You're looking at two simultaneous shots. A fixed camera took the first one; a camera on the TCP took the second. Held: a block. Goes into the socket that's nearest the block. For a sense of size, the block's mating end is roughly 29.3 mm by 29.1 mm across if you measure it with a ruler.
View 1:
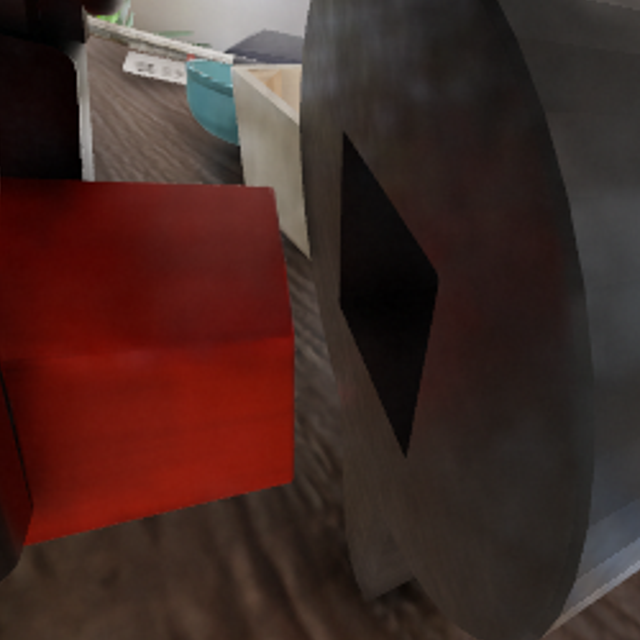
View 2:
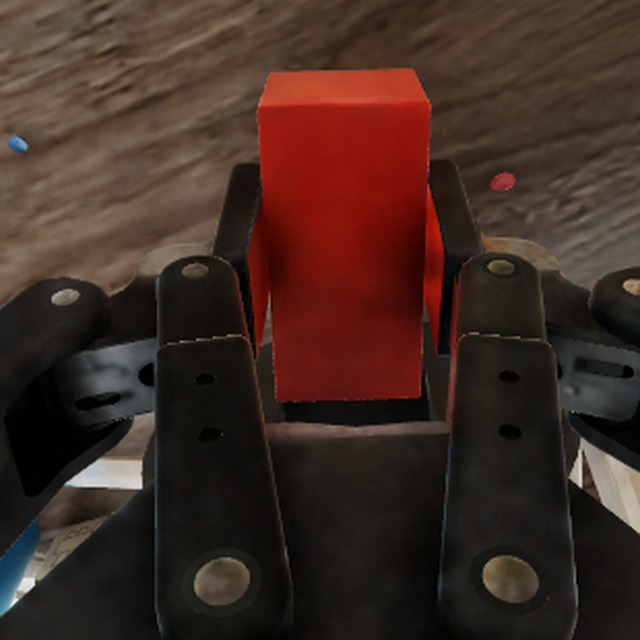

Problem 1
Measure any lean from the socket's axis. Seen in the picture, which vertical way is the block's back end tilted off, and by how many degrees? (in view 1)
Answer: Up, 6°
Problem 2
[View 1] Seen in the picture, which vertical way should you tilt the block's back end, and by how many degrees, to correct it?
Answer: Down, 6°
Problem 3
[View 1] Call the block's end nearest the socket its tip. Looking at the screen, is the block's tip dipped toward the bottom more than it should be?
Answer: Yes
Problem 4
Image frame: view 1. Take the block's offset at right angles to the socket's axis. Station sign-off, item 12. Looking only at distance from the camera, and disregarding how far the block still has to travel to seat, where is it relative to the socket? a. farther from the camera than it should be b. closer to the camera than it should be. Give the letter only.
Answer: a
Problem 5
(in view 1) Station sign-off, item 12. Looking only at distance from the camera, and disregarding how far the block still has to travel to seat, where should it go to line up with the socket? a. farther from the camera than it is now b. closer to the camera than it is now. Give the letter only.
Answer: b
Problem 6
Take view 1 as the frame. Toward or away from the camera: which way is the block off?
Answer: Away from the camera
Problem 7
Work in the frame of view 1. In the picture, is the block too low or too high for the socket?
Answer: It's too low in the picture.
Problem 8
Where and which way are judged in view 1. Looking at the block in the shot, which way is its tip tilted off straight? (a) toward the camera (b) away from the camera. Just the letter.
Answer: a
